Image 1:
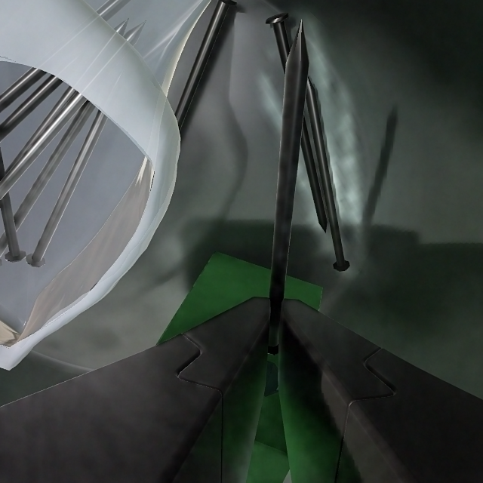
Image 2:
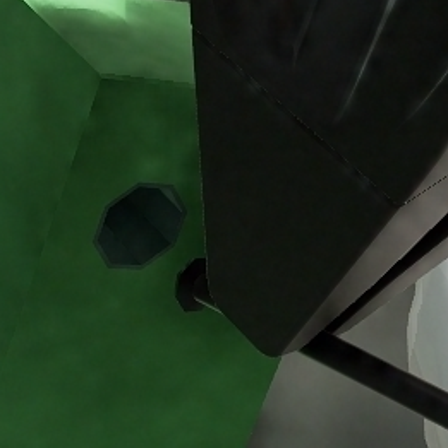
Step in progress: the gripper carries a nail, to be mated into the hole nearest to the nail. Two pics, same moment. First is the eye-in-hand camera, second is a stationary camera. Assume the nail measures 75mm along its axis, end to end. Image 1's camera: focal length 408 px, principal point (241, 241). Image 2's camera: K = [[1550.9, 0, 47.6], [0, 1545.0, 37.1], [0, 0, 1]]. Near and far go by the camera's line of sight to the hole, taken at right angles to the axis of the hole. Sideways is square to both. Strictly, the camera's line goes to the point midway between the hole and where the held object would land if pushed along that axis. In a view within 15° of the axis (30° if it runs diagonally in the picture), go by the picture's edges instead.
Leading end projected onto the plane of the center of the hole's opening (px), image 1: (260, 375)
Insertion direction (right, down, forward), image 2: [-0.42, -0.41, 0.81]
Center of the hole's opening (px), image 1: (261, 376)
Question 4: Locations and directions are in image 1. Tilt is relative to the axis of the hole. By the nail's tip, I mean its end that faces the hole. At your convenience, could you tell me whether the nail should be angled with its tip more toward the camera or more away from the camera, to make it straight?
Toward
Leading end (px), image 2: (192, 282)
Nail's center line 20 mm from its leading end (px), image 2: (323, 348)
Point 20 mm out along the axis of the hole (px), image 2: (226, 321)
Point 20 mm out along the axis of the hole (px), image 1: (281, 323)
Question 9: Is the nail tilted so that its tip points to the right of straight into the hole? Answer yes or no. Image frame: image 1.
yes
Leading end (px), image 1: (272, 344)
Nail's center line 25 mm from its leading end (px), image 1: (278, 278)
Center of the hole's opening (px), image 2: (140, 226)
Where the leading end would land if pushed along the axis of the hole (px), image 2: (142, 226)
